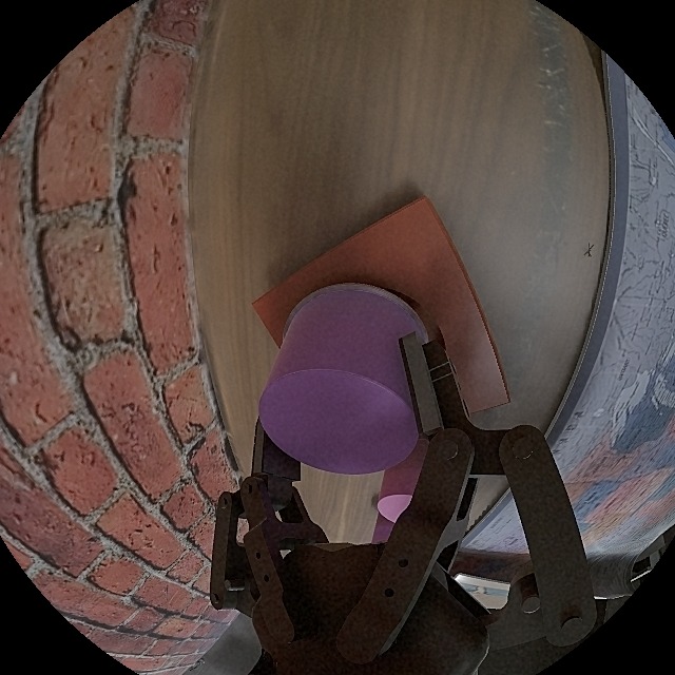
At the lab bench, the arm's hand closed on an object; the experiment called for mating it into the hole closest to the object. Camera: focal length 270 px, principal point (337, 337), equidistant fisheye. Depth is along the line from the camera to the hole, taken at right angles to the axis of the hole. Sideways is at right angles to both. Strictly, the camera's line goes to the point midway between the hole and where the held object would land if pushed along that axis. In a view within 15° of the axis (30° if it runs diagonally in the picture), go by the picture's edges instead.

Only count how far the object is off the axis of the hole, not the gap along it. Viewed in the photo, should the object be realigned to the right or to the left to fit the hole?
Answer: Right
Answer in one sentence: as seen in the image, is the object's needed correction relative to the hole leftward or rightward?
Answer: Its needed correction is rightward.
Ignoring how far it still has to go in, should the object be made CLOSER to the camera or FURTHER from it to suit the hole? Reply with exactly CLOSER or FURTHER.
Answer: FURTHER
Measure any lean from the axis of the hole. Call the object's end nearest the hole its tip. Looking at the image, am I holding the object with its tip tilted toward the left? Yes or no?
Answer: Yes
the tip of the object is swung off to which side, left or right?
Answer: left
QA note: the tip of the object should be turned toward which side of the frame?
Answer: Right
